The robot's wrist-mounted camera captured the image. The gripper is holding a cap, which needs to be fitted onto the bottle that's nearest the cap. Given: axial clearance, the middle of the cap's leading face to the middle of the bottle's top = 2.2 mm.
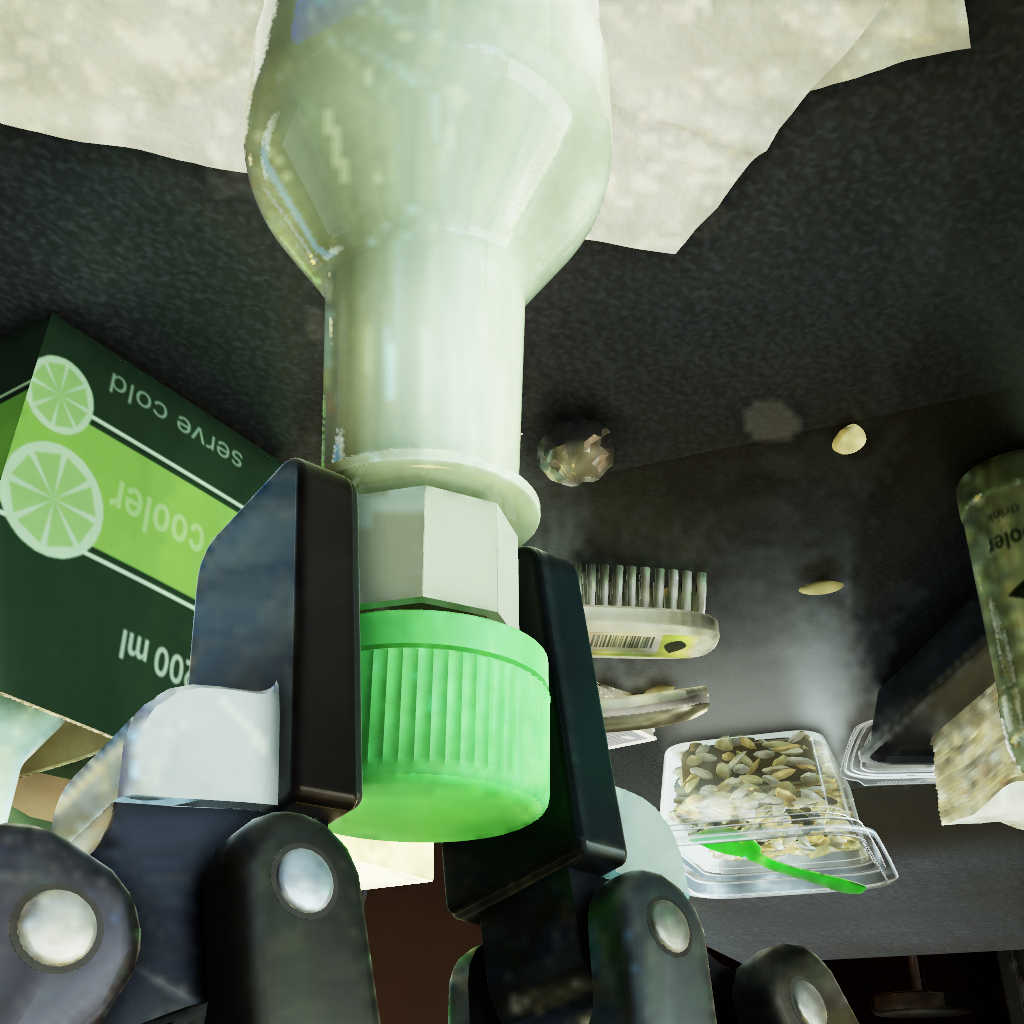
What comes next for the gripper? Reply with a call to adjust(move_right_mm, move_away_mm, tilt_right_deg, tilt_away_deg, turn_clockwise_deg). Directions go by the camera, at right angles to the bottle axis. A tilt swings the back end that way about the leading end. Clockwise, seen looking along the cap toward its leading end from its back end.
adjust(-0.4, -0.5, 0, 1, 0)
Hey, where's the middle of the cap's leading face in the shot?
[420, 660]
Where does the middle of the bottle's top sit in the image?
[417, 638]
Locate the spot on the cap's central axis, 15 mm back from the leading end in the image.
[414, 806]
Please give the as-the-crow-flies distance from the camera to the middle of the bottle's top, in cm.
12.2 cm
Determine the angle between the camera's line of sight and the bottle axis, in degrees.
68°
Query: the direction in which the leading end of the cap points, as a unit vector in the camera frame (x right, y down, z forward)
[0.00, -0.88, 0.48]
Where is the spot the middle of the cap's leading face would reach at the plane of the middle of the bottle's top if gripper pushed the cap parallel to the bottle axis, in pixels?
[421, 640]
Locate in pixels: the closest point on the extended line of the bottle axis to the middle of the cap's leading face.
[416, 658]
